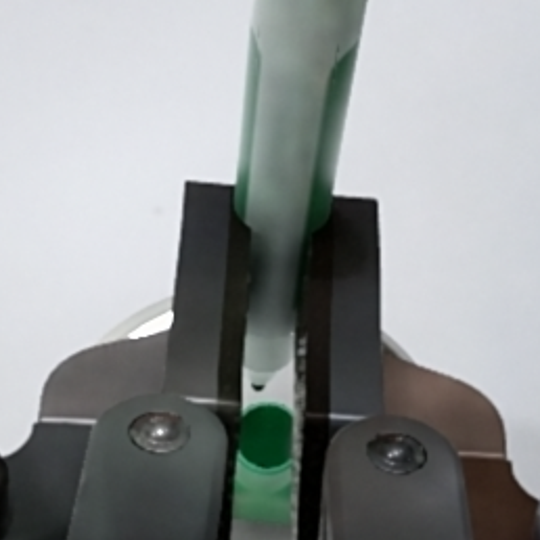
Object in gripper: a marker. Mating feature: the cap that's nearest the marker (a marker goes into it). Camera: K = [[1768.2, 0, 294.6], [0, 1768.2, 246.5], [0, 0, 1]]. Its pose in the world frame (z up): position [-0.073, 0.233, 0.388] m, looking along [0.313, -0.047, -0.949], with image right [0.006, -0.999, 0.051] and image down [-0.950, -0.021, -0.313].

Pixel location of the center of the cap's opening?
(267, 436)
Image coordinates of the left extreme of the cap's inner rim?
(234, 436)
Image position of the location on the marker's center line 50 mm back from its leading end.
(284, 185)
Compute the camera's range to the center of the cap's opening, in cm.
25.6 cm
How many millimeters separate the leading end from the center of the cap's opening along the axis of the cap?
Can't tell exactly when looking along the axis: probably 13 to 39 mm. A side view would help.
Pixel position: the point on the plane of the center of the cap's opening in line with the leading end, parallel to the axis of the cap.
(251, 436)
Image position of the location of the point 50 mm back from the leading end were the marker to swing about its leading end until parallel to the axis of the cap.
(272, 277)
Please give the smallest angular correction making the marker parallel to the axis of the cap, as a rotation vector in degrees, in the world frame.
[-1, -12, 0]
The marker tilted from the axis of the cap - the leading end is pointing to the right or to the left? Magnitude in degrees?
left, 1°
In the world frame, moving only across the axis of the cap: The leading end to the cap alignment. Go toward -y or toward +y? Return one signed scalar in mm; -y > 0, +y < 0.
+2
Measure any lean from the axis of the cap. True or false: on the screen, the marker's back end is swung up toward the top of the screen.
True
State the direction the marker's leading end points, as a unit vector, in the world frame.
[-0.21, 0.02, -0.98]
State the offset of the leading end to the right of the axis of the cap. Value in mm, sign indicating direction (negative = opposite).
-2
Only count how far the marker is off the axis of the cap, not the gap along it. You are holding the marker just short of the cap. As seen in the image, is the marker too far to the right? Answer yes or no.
No
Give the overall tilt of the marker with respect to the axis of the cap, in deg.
12°
